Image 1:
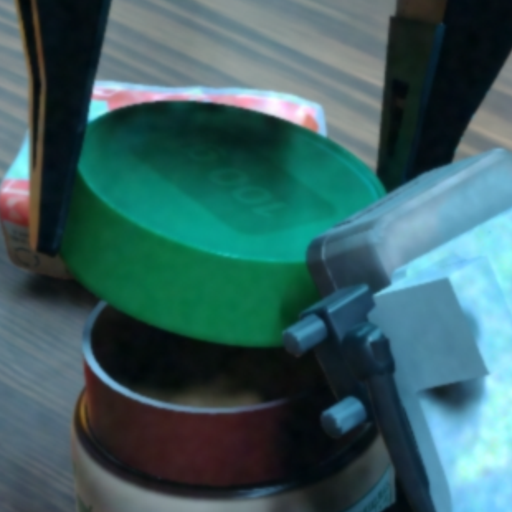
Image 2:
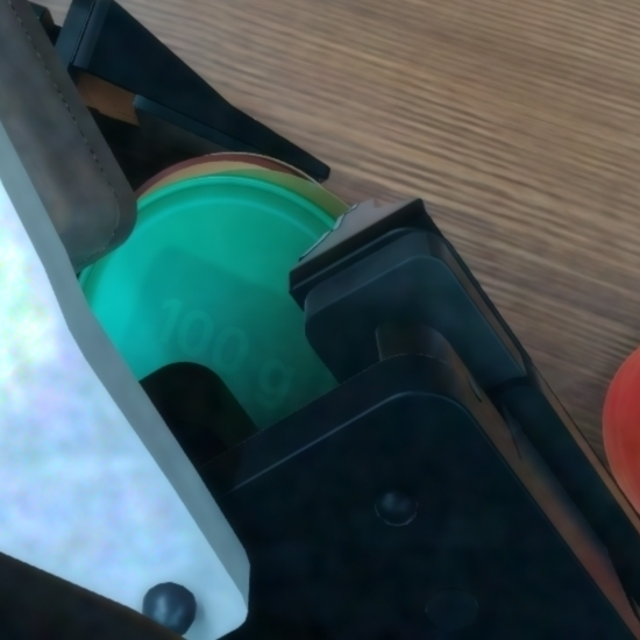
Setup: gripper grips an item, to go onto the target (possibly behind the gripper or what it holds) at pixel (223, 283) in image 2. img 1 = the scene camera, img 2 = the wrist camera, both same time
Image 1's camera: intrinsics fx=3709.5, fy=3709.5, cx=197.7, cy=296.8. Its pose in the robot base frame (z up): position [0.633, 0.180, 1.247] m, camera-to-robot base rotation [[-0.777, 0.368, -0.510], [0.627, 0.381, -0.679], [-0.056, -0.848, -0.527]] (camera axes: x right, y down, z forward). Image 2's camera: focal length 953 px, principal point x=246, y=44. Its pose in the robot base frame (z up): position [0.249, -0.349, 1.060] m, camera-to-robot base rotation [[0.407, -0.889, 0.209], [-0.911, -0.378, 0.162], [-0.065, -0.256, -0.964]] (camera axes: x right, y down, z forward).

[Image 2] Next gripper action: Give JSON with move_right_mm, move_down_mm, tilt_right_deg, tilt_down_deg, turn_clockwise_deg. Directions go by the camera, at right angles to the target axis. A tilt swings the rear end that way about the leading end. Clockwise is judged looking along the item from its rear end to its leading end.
{"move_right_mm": -6.8, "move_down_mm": -9.4, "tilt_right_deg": 12, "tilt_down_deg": -9, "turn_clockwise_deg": 0}

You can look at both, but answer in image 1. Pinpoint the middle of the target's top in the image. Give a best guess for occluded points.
x=225, y=330

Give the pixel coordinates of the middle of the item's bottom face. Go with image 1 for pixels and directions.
x=213, y=260

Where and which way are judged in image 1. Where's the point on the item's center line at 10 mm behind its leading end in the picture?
x=223, y=218

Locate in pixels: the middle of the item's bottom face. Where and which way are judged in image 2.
x=250, y=329

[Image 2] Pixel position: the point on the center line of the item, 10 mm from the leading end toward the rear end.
x=237, y=338

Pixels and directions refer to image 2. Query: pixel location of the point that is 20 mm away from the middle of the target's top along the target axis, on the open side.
x=214, y=282

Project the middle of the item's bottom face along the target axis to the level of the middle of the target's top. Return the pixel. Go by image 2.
x=253, y=327

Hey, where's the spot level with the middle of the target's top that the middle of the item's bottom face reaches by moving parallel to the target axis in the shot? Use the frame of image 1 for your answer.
x=216, y=301

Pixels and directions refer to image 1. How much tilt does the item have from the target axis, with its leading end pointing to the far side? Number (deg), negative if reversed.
-2

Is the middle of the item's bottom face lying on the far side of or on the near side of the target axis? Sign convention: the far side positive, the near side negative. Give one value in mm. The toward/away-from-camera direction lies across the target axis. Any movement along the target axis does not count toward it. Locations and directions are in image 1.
11.5

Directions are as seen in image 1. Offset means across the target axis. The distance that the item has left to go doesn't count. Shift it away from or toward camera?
Toward
